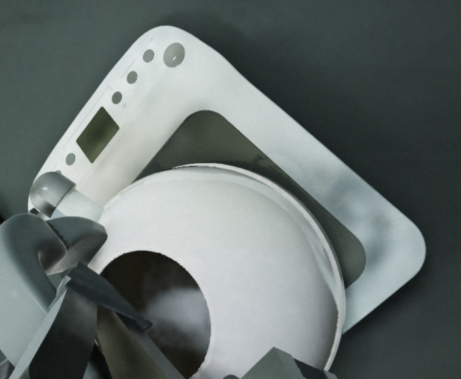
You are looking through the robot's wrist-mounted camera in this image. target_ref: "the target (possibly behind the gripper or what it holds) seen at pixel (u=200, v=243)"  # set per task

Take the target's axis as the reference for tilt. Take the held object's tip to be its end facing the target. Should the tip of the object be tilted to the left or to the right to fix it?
The tip should be tilted to the left.
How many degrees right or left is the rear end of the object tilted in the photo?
5° left.
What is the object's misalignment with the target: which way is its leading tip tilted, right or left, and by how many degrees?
Right, 5 degrees
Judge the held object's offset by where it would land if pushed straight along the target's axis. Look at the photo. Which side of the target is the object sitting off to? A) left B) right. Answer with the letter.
B
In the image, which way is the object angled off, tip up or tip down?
Tip down
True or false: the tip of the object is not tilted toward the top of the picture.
True
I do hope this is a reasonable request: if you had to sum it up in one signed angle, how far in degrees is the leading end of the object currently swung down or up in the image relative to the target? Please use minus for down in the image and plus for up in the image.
-6°
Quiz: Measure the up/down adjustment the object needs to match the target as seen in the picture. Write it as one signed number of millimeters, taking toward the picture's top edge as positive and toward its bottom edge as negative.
+20.1 mm
